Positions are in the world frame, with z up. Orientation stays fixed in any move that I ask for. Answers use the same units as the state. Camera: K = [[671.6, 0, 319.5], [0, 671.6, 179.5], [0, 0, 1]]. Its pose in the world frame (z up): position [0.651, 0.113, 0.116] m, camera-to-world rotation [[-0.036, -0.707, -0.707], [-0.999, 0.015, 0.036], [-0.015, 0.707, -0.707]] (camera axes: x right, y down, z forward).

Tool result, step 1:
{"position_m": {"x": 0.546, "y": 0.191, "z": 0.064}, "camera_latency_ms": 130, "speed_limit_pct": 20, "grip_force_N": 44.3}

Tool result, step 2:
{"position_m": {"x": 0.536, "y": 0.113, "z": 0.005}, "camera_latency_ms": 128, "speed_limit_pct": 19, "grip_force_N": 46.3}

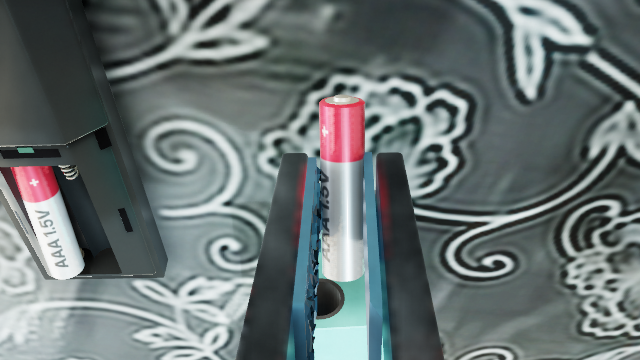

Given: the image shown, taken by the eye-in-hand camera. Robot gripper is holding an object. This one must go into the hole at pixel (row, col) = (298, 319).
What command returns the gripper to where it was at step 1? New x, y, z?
{"x": 0.546, "y": 0.191, "z": 0.064}

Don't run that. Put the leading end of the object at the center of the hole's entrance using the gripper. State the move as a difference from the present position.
{"x": -0.020, "y": 0.007, "z": -0.007}

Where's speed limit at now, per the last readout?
19%

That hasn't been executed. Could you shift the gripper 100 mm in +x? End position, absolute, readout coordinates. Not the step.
{"x": 0.636, "y": 0.113, "z": 0.005}
